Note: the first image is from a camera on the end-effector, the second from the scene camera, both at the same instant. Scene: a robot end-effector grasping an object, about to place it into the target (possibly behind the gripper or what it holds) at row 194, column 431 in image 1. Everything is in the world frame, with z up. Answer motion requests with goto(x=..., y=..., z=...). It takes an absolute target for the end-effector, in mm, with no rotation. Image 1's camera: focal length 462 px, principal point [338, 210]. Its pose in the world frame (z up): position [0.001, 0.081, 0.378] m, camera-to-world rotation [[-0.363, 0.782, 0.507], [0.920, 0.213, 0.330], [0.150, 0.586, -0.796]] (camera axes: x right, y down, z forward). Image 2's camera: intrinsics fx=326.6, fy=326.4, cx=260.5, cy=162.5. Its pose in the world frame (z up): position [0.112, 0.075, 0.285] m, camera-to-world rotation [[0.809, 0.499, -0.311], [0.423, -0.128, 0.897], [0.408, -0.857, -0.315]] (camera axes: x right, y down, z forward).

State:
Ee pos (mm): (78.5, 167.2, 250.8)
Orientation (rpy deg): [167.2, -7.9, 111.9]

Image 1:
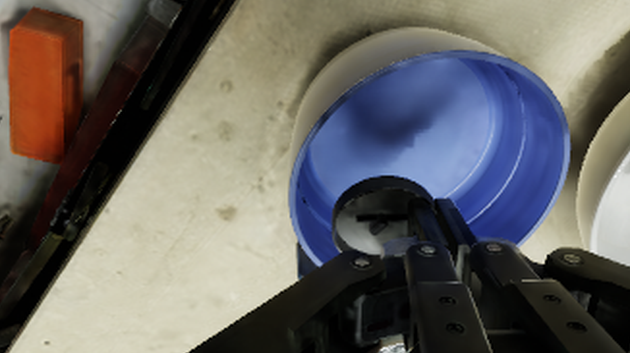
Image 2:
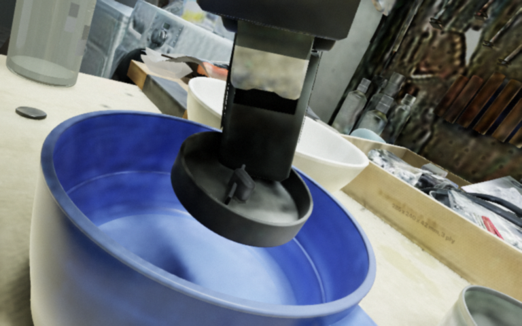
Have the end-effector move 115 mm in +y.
goto(x=78.5, y=282.2, z=250.8)

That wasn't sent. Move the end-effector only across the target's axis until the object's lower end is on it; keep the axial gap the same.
goto(x=67.5, y=184.0, z=250.8)
